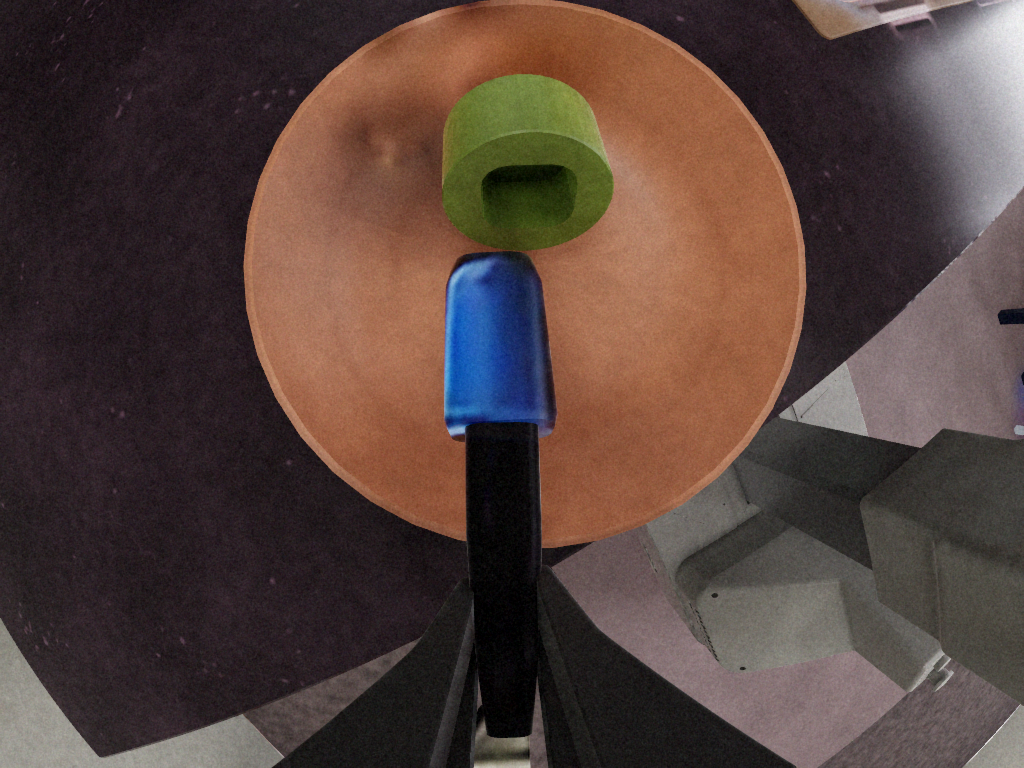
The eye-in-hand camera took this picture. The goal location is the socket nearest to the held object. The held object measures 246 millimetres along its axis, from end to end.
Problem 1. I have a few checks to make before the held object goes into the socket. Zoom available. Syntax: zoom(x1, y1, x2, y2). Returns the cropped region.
zoom(190, 0, 800, 610)
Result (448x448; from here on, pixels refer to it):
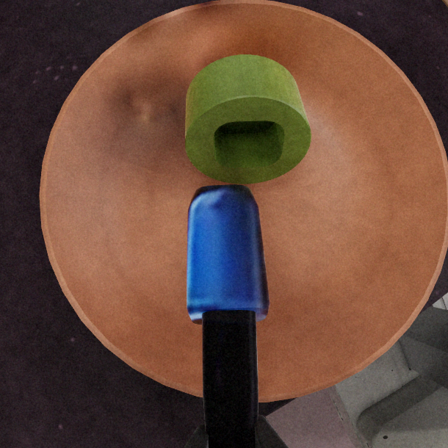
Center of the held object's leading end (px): (222, 195)
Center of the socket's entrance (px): (248, 145)
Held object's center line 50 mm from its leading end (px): (230, 338)
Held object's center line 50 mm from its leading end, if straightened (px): (231, 334)
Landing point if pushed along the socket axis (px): (218, 141)

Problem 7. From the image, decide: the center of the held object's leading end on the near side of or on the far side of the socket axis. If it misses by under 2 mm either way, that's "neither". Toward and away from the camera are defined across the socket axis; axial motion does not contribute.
Near side

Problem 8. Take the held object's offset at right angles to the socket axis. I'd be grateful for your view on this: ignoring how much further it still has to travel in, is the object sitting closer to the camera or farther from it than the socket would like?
closer

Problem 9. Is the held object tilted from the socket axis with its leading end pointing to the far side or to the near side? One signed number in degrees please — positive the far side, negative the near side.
-6

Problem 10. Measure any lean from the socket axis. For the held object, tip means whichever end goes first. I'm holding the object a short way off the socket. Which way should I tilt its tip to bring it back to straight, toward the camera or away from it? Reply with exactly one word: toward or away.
away

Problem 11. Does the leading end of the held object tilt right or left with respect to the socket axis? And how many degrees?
Right, 1 deg

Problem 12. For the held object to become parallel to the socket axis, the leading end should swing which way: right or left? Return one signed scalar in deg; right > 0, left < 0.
-1
